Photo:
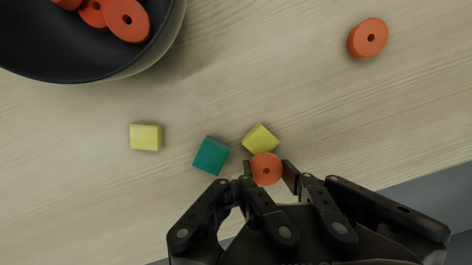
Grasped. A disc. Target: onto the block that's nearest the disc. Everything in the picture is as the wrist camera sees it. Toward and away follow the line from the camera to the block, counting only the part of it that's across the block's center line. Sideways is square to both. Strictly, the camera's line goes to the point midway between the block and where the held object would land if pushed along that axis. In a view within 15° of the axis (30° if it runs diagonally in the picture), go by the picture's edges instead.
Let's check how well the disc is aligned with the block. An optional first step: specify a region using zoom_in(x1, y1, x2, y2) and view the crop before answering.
zoom_in(220, 110, 330, 220)
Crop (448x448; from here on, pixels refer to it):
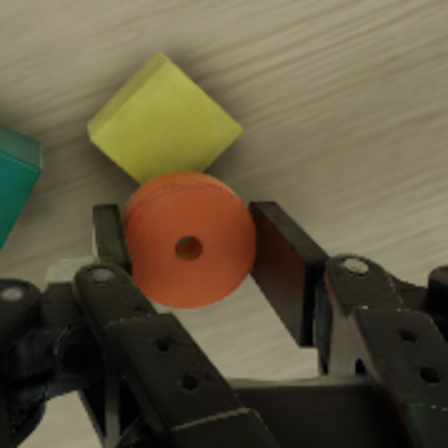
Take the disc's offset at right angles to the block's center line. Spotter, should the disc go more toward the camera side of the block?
Yes
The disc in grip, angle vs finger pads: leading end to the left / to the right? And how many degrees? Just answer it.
0 deg
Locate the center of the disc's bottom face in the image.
(181, 231)
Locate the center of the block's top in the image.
(167, 136)
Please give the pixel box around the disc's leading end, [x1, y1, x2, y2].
[116, 169, 246, 291]
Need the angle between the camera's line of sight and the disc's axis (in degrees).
27 deg
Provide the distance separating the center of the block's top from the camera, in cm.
16.7 cm
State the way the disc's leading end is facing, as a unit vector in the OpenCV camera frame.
[-0.02, -0.19, 0.98]
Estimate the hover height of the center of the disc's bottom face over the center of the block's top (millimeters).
3.6 mm
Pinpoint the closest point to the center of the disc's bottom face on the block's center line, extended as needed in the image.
(170, 139)
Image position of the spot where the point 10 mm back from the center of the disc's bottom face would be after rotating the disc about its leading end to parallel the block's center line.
(189, 248)
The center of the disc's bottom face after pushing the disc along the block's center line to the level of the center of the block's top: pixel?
(178, 226)
